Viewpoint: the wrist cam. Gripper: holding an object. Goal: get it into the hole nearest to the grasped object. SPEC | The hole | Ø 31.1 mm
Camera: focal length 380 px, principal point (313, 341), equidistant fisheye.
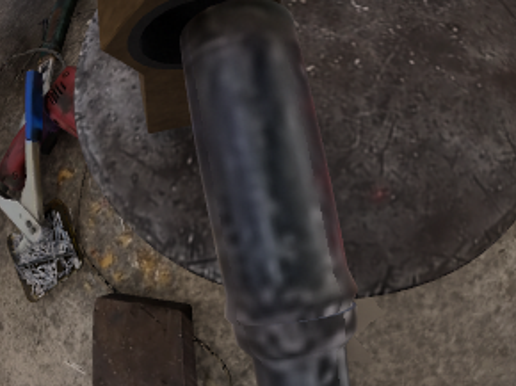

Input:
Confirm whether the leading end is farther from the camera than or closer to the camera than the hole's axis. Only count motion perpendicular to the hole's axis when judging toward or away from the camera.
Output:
Farther
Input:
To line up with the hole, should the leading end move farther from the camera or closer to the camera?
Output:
Closer
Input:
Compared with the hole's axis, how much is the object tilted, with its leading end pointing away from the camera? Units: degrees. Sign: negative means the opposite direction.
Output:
2
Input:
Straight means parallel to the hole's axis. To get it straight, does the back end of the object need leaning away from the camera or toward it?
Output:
Away from the camera
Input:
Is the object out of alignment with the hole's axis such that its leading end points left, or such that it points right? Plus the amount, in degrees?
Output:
Right, 1 degree
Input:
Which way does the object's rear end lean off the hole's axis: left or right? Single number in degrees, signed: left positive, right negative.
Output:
1
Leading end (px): (237, 32)
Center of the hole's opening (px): (199, 34)
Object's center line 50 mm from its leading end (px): (273, 208)
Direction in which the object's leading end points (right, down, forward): [-0.20, -0.95, -0.23]
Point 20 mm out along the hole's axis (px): (212, 98)
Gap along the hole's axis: 1.2 mm
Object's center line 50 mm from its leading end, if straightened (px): (277, 208)
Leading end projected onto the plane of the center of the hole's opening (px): (236, 29)
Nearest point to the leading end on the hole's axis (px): (200, 37)
